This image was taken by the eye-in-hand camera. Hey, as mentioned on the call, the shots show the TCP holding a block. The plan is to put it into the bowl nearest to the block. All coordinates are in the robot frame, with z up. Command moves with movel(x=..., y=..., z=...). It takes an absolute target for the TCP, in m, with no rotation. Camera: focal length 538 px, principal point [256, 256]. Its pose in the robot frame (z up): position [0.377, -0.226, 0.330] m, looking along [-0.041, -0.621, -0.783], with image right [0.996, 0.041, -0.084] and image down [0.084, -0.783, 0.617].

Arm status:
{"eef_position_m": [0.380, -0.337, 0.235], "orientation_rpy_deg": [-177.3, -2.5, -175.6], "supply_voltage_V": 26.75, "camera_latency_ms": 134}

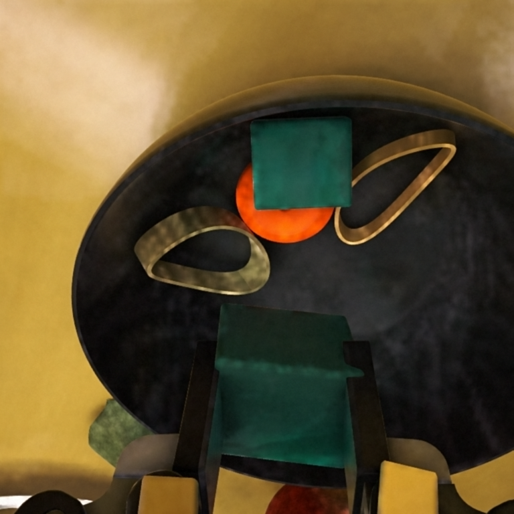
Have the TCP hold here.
movel(x=0.380, y=-0.337, z=0.235)
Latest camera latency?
134 ms
